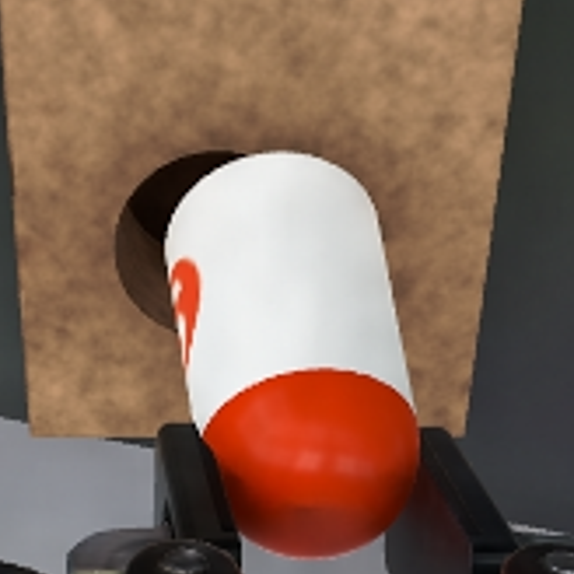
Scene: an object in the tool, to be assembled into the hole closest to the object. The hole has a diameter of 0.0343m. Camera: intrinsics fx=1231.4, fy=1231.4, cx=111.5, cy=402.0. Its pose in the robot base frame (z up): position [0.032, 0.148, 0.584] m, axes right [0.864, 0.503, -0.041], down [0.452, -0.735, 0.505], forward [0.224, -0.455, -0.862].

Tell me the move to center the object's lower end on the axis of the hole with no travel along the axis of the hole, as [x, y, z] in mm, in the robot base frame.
[-3.4, -10.0, 0.0]
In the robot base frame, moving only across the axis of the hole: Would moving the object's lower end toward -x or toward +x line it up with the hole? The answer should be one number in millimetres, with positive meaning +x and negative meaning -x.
-3.4
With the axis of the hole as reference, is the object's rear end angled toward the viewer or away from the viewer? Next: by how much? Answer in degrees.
15.3 degrees away
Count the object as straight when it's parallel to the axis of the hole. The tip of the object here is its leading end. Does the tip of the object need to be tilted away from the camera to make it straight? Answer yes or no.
yes
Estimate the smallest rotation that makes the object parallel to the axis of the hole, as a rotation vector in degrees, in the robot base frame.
[-11, -11, 0]
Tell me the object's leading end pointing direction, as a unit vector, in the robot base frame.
[-0.18, 0.19, -0.96]
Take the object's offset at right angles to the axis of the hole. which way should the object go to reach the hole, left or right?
left
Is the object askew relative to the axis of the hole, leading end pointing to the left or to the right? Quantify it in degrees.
0.9 degrees left
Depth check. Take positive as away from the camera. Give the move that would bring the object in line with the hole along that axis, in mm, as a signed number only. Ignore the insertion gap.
+5.5
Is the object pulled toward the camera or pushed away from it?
pulled
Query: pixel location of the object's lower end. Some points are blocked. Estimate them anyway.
[269, 233]
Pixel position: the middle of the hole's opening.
[215, 249]
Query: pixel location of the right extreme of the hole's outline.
[317, 234]
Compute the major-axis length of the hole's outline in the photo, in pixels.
204
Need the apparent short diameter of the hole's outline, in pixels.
187
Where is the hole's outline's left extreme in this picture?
[115, 263]
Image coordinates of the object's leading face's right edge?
[371, 217]
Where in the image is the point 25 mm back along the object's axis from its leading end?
[288, 338]
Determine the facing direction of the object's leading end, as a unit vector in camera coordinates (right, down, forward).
[-0.02, -0.71, 0.70]
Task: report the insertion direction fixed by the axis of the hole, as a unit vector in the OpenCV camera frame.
[0.04, -0.51, 0.86]
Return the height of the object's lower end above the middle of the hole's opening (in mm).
9.4
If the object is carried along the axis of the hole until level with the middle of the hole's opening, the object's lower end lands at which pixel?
[265, 211]
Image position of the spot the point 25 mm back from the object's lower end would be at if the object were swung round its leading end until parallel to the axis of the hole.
[281, 301]
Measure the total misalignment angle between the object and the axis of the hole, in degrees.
15.3
